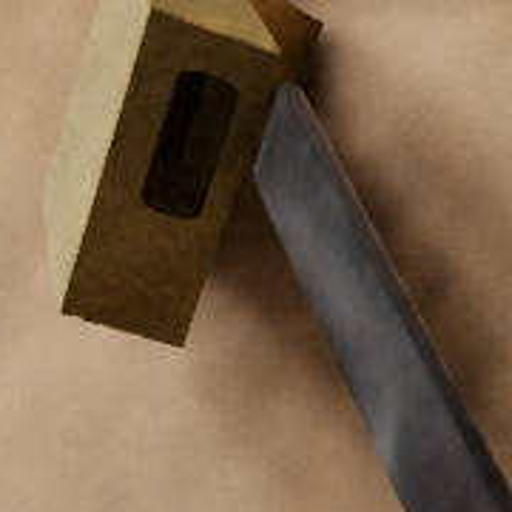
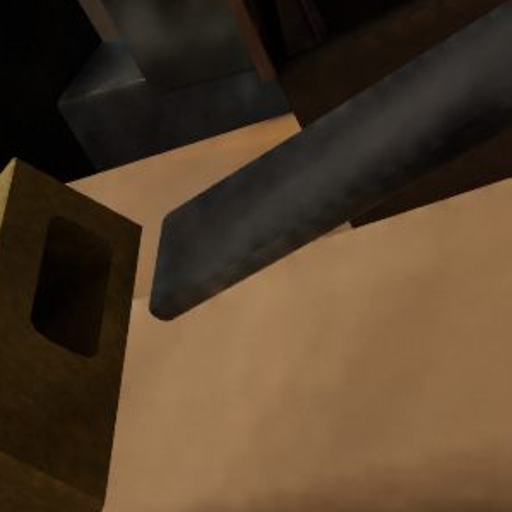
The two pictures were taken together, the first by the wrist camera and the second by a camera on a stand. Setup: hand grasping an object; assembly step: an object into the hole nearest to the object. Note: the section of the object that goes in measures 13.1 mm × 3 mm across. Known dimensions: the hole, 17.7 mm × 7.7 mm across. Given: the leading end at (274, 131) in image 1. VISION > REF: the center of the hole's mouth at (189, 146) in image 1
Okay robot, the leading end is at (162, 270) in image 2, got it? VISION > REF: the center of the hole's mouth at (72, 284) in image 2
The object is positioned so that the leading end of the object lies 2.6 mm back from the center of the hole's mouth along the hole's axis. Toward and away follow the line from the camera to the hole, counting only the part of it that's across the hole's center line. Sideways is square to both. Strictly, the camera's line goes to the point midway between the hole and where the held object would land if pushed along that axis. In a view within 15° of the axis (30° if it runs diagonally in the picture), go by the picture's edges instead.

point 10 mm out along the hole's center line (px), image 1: (199, 171)
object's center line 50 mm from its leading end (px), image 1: (392, 371)
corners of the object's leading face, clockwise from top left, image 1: (278, 78), (302, 83), (271, 181), (248, 177)
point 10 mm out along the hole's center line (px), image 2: (126, 224)
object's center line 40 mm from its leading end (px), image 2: (458, 93)
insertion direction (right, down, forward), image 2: [-0.51, 0.61, 0.60]
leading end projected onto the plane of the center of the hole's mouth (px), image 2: (149, 284)
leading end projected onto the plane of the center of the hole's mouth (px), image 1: (271, 125)

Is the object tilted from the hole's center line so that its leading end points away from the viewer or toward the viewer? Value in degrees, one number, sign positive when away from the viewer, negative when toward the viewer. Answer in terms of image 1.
-13.2

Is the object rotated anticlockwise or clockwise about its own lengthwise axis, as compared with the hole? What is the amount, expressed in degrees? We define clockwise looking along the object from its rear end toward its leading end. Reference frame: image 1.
anticlockwise, 4.4°

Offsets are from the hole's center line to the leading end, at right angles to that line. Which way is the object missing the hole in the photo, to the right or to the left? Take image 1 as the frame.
It's missing it to the right.

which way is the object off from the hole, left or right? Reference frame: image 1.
right
